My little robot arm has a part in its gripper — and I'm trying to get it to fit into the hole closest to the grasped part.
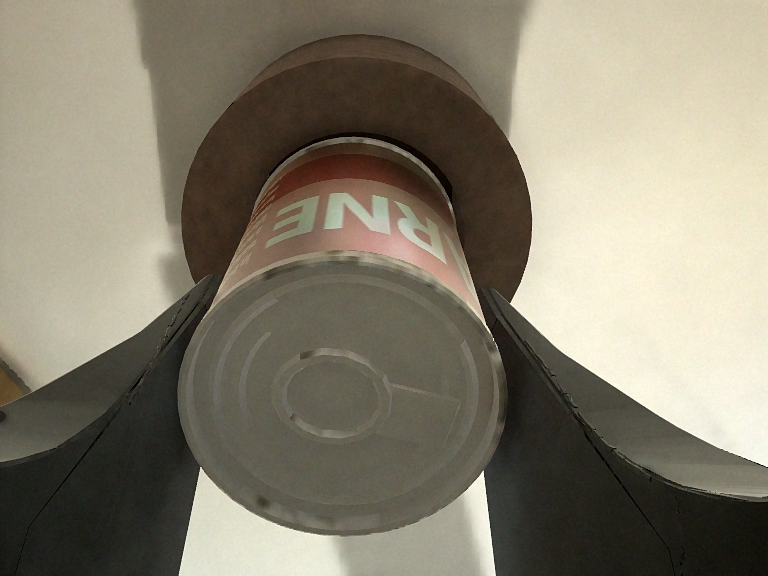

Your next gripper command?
It's lined up and straight, so push it straight in.
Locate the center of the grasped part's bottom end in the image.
(353, 238)
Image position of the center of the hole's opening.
(357, 239)
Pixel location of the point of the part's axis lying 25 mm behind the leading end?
(352, 276)
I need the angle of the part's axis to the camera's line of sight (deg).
20°
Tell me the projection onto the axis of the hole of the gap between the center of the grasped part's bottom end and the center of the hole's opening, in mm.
2 mm
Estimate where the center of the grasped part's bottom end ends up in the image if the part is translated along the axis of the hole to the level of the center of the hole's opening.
(354, 235)
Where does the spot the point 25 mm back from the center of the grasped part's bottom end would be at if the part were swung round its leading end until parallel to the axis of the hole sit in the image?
(350, 278)
